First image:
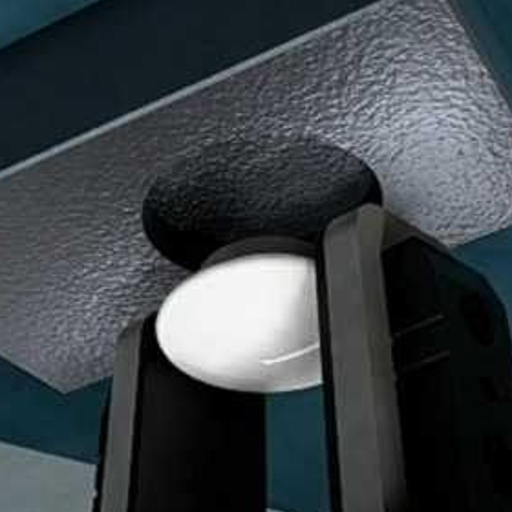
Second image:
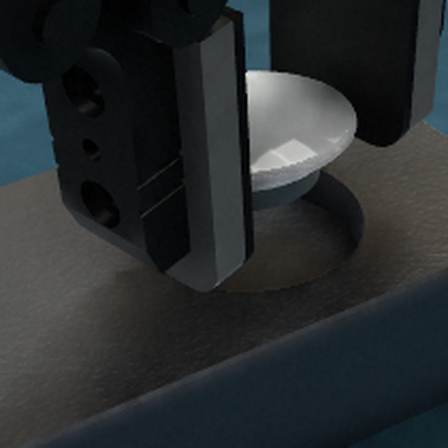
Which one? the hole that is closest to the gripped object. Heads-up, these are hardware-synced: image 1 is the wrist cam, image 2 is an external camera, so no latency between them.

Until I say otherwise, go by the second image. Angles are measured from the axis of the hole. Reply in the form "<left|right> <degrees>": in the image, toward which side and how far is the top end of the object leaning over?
left 4

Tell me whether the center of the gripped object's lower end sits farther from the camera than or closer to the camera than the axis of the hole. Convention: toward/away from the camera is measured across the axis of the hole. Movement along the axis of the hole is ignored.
closer

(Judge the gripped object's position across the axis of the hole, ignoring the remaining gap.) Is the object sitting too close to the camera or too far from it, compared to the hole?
Too close

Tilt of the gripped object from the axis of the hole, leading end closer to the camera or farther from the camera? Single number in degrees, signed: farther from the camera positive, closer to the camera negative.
-3

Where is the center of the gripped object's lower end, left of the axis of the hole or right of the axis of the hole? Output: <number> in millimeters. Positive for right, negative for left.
0
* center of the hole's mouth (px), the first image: (264, 214)
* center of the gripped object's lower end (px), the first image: (269, 281)
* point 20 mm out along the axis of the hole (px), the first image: (275, 346)
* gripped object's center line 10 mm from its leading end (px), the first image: (270, 348)
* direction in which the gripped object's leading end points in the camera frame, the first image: [-0.06, -0.66, 0.75]
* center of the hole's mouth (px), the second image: (241, 217)
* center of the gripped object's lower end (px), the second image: (245, 173)
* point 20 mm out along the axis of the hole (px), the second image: (244, 91)
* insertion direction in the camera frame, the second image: [0.09, 0.79, 0.61]
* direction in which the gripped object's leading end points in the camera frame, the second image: [0.15, 0.82, 0.56]
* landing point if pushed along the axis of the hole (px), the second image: (244, 228)
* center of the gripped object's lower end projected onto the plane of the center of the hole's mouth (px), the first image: (265, 225)

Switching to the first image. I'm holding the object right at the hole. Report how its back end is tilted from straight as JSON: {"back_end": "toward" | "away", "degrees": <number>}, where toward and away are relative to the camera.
{"back_end": "toward", "degrees": 3}

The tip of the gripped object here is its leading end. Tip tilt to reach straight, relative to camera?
3° toward the camera.
